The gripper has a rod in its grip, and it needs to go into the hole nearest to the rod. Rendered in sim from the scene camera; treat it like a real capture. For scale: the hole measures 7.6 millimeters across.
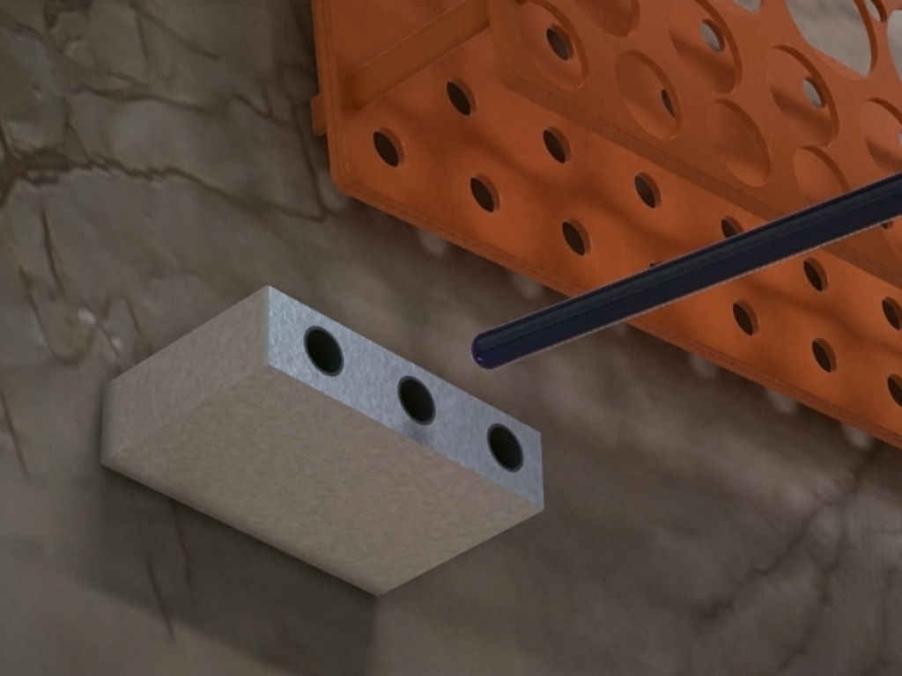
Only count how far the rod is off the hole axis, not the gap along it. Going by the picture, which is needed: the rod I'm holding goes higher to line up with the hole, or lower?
lower
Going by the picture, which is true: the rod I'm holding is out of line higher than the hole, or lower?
higher
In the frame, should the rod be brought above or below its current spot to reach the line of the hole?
Below
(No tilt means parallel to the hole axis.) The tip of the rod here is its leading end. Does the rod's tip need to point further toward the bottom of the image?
Yes
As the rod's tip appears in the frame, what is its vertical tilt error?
Tip tilted up
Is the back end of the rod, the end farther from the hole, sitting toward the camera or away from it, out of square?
Away from it
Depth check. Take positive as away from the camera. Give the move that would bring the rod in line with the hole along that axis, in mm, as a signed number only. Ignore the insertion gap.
-1.5
